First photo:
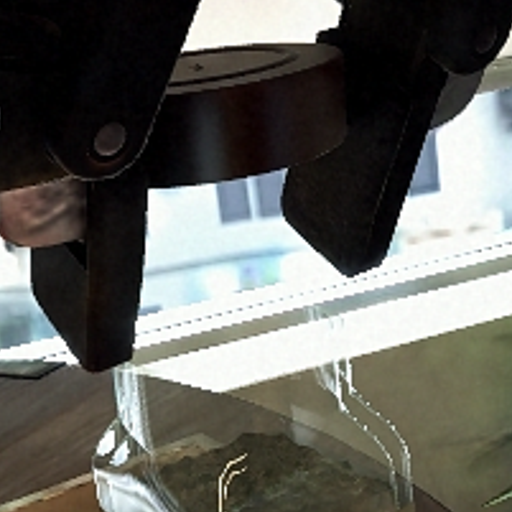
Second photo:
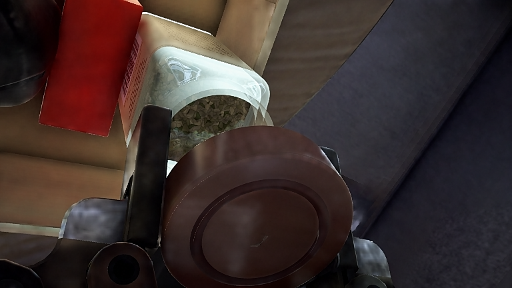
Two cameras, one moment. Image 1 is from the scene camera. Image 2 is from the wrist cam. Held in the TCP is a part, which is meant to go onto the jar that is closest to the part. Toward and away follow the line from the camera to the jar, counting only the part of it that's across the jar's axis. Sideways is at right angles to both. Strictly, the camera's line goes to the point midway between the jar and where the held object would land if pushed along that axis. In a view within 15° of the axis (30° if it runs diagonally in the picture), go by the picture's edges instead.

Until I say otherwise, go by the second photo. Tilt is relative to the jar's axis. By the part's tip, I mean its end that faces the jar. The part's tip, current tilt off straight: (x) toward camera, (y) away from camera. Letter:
x
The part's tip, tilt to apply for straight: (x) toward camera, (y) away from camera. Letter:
y
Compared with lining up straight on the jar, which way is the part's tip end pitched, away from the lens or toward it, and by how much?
Toward the lens, 3°
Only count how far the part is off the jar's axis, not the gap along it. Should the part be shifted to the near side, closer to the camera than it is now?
Yes
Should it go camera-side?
Yes.
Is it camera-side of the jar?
No.
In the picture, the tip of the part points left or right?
right
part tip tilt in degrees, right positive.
8
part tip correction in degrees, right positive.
-8
